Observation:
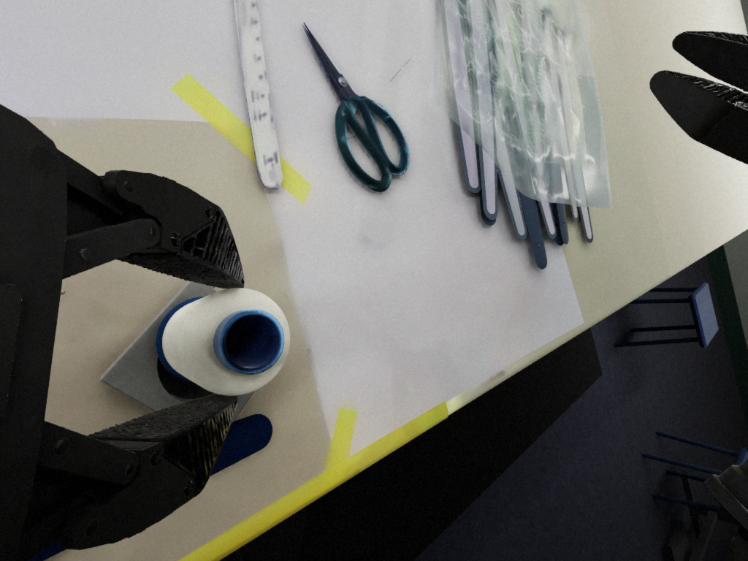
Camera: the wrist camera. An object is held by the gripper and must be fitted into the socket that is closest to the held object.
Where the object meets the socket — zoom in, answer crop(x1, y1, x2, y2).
crop(110, 250, 310, 450)
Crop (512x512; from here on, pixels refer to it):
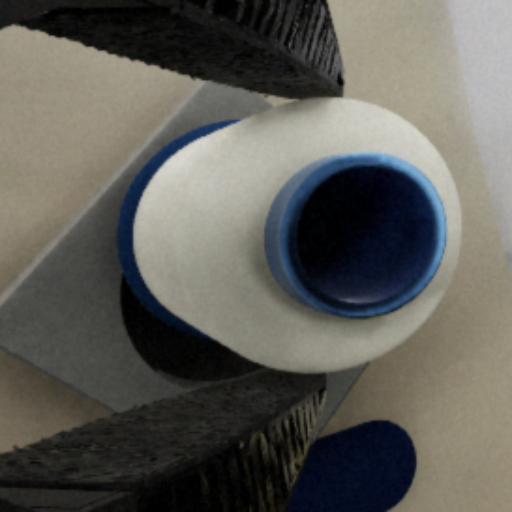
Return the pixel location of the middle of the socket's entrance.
(246, 282)
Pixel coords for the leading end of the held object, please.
(241, 228)
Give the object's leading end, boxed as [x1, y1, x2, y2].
[117, 121, 351, 339]
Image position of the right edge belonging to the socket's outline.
(357, 278)
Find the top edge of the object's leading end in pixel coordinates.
(248, 120)
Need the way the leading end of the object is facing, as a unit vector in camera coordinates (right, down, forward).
[-0.56, 0.12, 0.82]
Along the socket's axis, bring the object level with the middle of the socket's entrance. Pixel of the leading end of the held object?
(240, 228)
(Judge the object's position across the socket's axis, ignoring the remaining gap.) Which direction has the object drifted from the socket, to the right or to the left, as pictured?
It has drifted to the left.
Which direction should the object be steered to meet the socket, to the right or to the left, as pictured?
It should be steered to the right.
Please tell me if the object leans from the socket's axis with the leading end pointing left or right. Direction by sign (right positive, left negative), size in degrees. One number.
1
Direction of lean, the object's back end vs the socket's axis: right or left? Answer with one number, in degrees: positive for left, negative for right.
1
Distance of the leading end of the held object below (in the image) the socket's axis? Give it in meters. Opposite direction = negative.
-0.014
